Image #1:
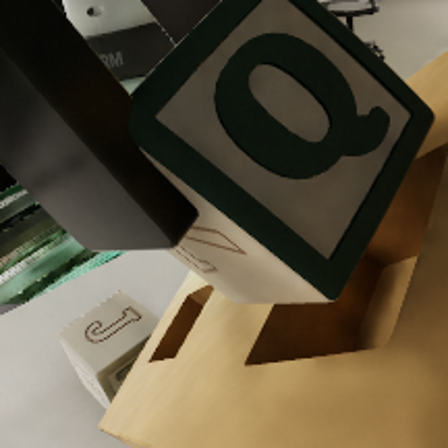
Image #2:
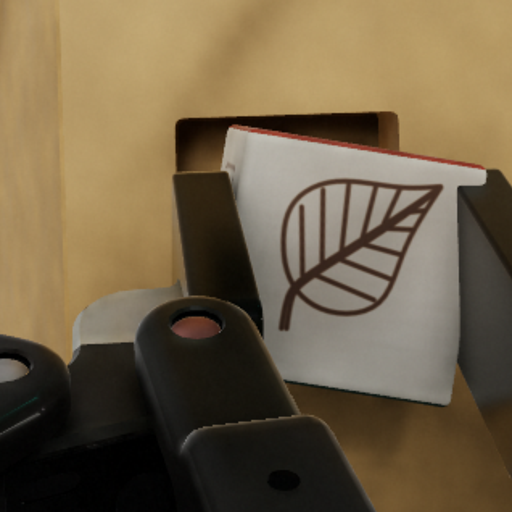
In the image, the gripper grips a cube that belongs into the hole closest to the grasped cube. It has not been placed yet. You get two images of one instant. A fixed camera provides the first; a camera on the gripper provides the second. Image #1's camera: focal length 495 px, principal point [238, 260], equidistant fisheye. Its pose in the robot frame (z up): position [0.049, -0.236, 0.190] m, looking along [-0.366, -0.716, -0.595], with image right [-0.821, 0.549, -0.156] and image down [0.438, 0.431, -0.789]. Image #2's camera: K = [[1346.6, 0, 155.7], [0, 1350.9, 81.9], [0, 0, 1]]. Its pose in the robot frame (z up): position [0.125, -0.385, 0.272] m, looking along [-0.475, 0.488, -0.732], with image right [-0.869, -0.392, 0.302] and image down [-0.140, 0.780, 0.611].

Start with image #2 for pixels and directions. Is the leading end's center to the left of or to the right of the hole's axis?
Right
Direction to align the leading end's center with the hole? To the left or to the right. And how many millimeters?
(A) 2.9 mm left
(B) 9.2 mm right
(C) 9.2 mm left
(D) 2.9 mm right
A
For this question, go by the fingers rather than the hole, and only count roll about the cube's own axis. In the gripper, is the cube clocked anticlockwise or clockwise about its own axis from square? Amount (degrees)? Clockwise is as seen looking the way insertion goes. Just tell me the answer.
10° clockwise
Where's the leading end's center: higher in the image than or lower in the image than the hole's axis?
Lower
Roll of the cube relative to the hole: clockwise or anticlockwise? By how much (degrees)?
11° clockwise
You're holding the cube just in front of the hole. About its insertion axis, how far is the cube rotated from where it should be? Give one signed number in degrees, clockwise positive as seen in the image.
+11°
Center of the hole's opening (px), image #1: [343, 260]
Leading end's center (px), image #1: [331, 219]
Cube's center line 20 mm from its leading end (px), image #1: [222, 126]
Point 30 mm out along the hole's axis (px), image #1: [178, 128]
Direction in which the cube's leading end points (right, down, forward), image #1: [0.77, 0.60, 0.23]
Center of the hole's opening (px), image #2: [290, 227]
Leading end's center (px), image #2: [313, 243]
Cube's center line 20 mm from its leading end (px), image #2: [336, 259]
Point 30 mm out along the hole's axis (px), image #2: [314, 248]
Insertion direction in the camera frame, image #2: [0.00, 0.02, 1.00]
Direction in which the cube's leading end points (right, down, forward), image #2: [-0.03, 0.01, 1.00]
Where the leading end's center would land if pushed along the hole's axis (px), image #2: [309, 239]
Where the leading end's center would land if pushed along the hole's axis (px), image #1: [358, 241]
